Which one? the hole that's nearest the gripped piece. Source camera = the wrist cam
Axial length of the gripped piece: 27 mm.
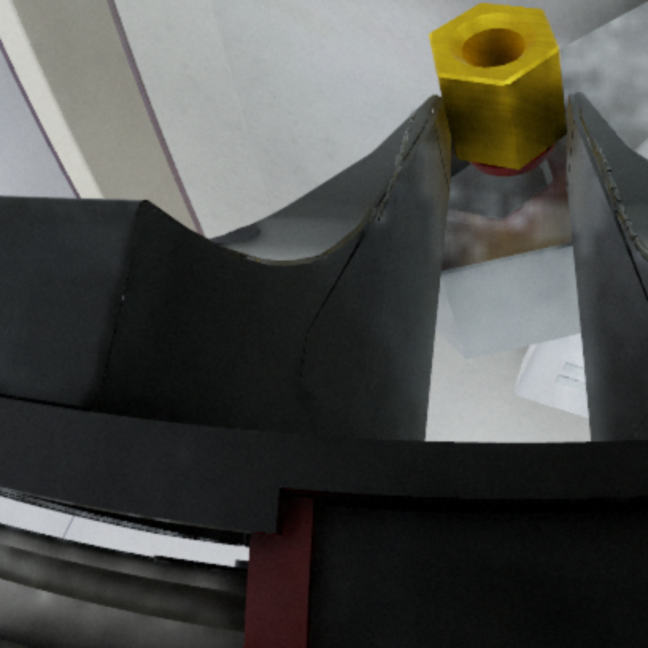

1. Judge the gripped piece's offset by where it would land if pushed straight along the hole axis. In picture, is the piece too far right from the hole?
Yes
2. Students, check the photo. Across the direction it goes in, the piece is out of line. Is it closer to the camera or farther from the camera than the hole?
Farther
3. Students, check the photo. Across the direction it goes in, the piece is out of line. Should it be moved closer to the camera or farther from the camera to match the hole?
Closer
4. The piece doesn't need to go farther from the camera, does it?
No, it doesn't.
